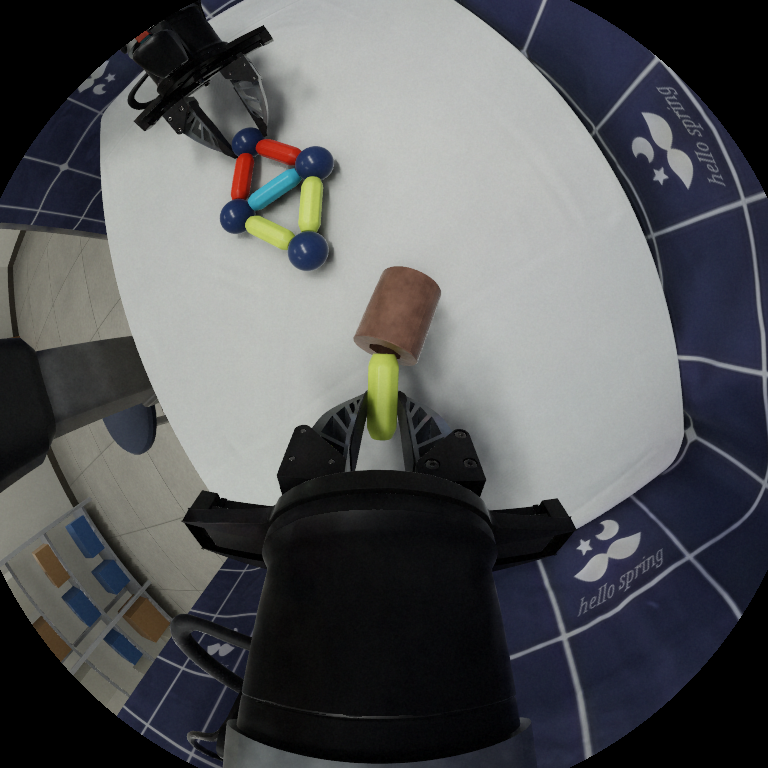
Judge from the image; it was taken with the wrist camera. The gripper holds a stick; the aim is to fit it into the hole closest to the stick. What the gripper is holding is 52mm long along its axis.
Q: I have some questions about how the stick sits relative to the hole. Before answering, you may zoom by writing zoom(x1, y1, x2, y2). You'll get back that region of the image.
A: zoom(290, 330, 440, 480)
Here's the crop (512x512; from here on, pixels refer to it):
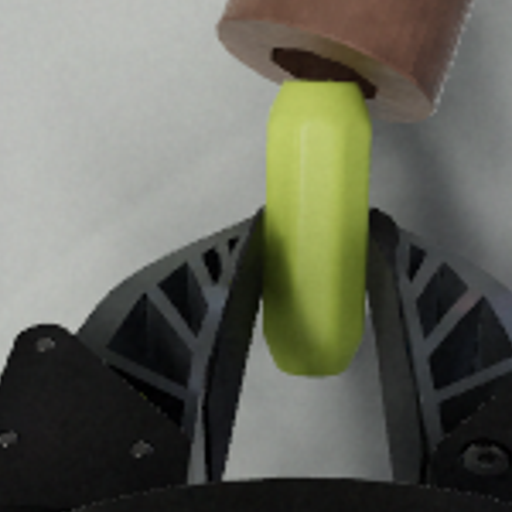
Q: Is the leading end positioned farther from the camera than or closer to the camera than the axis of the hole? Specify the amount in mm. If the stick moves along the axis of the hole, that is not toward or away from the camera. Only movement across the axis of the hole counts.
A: Can't tell exactly from this view: somewhere between 9.0 mm closer and 1.0 mm farther. I'd look again from closer, or from another side.
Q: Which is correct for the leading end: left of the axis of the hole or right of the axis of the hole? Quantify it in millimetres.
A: Right, 0.1 mm
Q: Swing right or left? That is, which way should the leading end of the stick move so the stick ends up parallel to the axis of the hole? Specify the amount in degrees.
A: Right, 20°
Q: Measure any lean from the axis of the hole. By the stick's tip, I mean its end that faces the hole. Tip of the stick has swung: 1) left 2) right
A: 1
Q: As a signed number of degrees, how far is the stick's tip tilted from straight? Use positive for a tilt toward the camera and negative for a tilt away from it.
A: +16°
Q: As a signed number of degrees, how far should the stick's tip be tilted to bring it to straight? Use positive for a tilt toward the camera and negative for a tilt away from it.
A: -16°
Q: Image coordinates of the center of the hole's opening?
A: (323, 74)
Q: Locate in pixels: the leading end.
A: (320, 81)
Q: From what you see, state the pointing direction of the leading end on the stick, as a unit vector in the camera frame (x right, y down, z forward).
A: [0.03, -0.99, -0.11]
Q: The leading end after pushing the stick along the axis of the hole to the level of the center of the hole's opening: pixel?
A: (326, 67)
